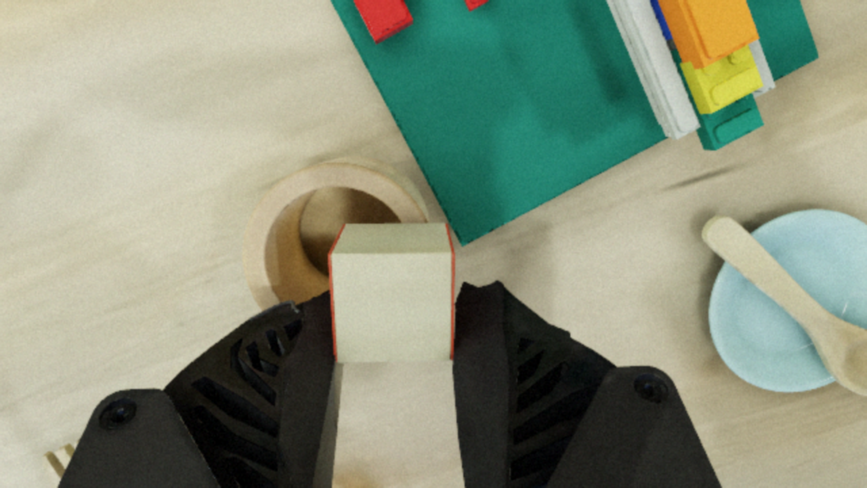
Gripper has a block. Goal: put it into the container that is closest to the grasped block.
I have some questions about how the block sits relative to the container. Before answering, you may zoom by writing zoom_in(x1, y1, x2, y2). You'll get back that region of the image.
zoom_in(130, 28, 590, 488)
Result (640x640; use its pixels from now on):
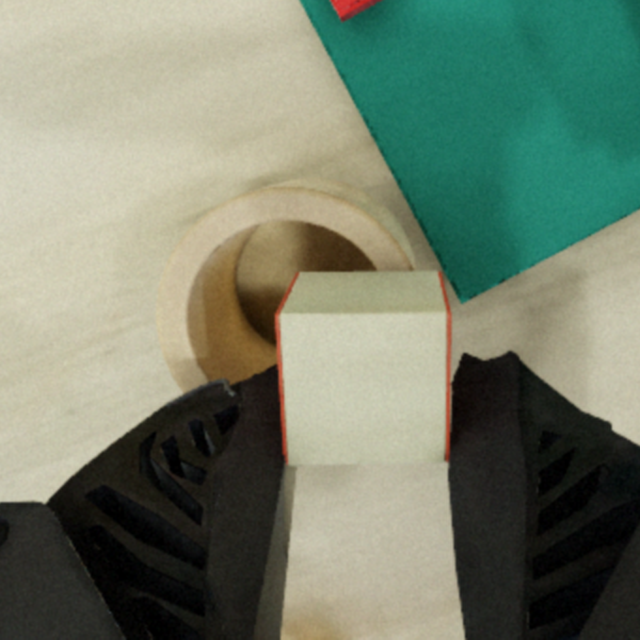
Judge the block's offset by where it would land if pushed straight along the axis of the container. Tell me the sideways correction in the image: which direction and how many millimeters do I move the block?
Left, 17.3 mm
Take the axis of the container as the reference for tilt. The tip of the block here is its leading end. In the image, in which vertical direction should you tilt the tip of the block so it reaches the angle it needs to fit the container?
Down
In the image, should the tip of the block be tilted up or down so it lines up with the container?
down
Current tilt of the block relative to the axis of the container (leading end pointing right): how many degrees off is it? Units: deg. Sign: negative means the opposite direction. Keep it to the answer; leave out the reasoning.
0
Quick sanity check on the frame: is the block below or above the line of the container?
Below
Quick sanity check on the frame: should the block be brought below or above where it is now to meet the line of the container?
Above
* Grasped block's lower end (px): (370,336)
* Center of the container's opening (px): (290,323)
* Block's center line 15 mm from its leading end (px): (367,362)
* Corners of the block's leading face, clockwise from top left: (296,271), (440,270), (439,397), (303,399)
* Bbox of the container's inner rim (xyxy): [187, 220, 392, 419]
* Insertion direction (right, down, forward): [-0.04, -0.20, 0.98]
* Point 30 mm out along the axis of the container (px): (267,362)
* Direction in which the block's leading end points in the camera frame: [-0.04, -0.29, 0.96]
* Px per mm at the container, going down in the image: 4.5
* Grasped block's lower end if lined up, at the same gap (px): (288,326)
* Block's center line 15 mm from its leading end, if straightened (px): (368,355)
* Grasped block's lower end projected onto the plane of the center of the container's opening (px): (370,332)
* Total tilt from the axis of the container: 5°
